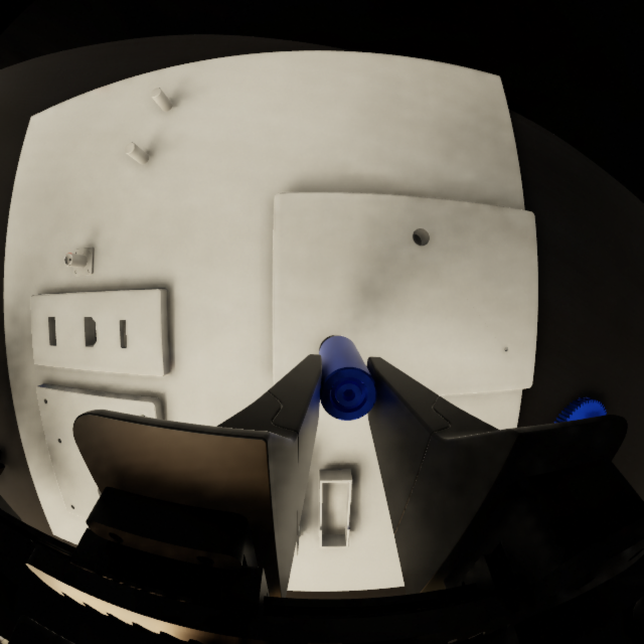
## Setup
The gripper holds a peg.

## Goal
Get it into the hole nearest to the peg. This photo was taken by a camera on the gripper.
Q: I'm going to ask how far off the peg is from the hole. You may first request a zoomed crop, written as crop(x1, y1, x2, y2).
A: crop(290, 290, 410, 410)
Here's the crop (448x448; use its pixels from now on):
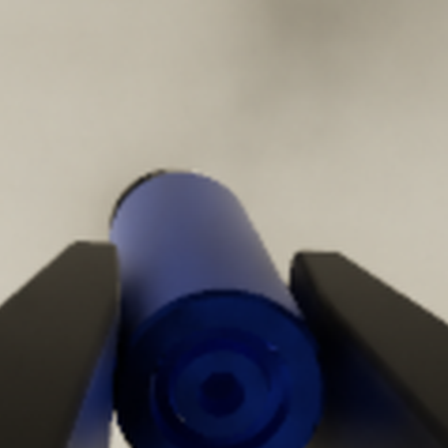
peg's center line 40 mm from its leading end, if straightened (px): (208, 323)

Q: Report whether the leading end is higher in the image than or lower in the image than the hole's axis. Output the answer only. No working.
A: higher

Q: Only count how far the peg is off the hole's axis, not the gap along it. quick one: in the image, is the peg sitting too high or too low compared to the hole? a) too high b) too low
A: a
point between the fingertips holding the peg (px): (188, 301)
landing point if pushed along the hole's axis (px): (171, 212)
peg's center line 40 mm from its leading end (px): (211, 357)

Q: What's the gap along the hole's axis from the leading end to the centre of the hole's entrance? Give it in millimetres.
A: Can't tell exactly when looking along the axis: about 15 to 32 mm. A look from the side would settle it.

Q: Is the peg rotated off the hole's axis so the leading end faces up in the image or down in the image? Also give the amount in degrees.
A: up, 4°
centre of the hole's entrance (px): (173, 231)
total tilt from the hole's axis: 4°
